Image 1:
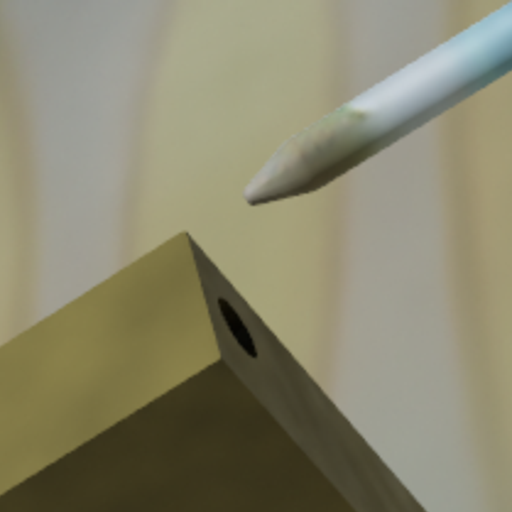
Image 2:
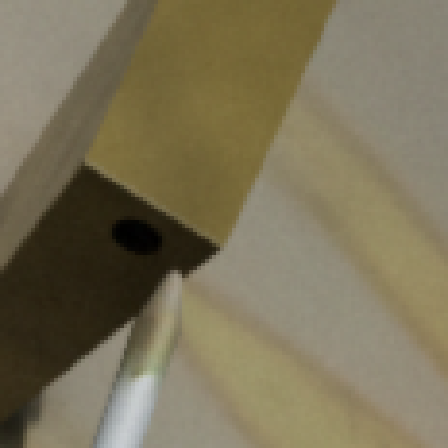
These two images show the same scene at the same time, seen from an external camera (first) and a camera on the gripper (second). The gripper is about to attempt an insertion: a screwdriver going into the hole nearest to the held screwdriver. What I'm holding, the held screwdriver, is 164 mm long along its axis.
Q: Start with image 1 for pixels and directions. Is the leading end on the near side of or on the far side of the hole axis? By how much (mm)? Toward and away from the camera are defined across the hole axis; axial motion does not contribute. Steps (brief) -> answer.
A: Image 1: leading end at (246, 200), hole at (237, 327)
Image 2: leading end at (175, 273), hole at (136, 236)
Let g be the gap along the axis, d the offset away from image 1's camera, and s the offset downward in image 1
s ≈ -9.8 mm
In image 1 it looks 7.0 mm out along the axis: 0.98 g + 0.21 d = 7.0
In image 2 it looks 6.0 mm across the axis (right is positive): 0.64 d - 0.77 s = 6.0
Solving: g = 7.7 mm, d = -2.4 mm
=> 2.4 mm to the near side
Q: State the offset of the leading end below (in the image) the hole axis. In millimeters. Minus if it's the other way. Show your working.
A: Leading end at (246, 200), hole at (237, 327)
Gap along the axis ≈ 7.8 mm
Pushed straight in, it lands at (178, 243)
Its miss has a component of 103.2 px toward the top of the picture
Scale that way ≈ 10.51 px/mm
Offset = 103.2 / 10.51 = 9.8 mm
=> -9.8
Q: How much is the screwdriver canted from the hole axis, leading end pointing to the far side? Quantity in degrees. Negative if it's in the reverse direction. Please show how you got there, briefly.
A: If it were straight, the screwdriver would be seen about 79° from end-on
It's seen about 90° from end-on
Its tail end leans 90 - 79 = 11° to the far side, so its leading end points to the near side
=> -11
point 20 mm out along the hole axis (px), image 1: (413, 218)
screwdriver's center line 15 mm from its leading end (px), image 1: (380, 114)
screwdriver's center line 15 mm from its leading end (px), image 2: (135, 397)
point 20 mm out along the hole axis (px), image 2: (73, 374)
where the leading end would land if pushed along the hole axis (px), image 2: (201, 215)
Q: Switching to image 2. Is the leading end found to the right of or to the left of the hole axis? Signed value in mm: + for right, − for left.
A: +6.3
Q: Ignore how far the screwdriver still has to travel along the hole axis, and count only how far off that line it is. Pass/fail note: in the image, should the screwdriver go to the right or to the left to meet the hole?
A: To the left
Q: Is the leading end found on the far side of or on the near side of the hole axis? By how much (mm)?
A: 8.0 mm to the near side
